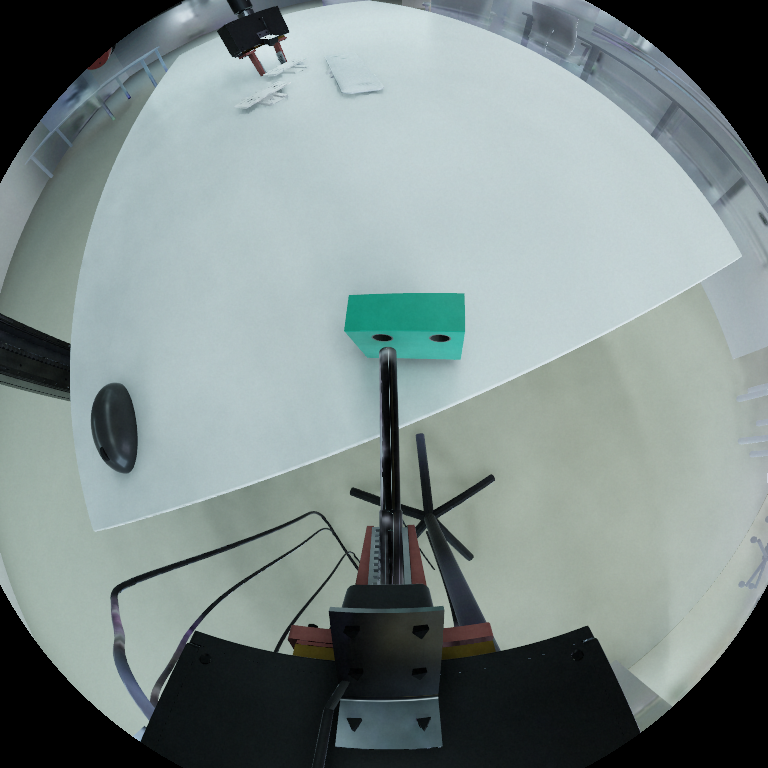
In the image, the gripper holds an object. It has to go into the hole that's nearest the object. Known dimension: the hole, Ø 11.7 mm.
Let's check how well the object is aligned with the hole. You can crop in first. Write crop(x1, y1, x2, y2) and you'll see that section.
crop(340, 300, 440, 400)
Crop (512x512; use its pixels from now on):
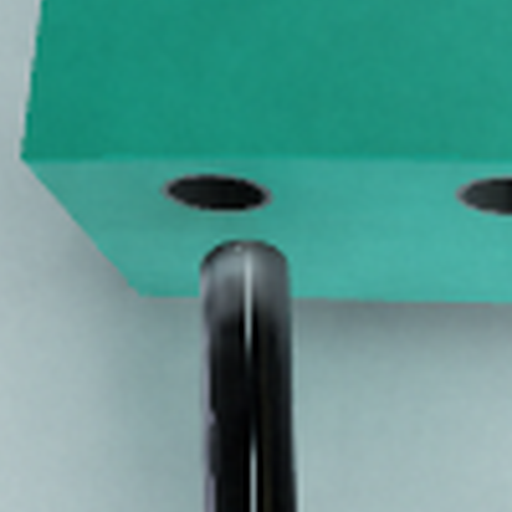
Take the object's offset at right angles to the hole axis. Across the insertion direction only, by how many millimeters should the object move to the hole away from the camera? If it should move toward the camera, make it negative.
-3.4 mm
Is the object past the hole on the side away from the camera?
Yes
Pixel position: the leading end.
[244, 254]
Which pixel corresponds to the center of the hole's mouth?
[217, 193]
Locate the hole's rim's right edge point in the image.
[265, 197]
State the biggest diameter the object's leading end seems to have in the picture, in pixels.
88 px
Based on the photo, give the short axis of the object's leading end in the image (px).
40 px
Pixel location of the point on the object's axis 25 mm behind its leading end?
[248, 446]
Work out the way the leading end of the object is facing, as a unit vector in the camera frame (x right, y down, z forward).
[-0.01, -0.94, 0.35]
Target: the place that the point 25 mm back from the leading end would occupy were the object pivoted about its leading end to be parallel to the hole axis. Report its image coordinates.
[228, 454]
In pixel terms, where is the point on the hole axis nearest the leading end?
[213, 243]
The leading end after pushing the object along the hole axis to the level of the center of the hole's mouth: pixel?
[247, 205]
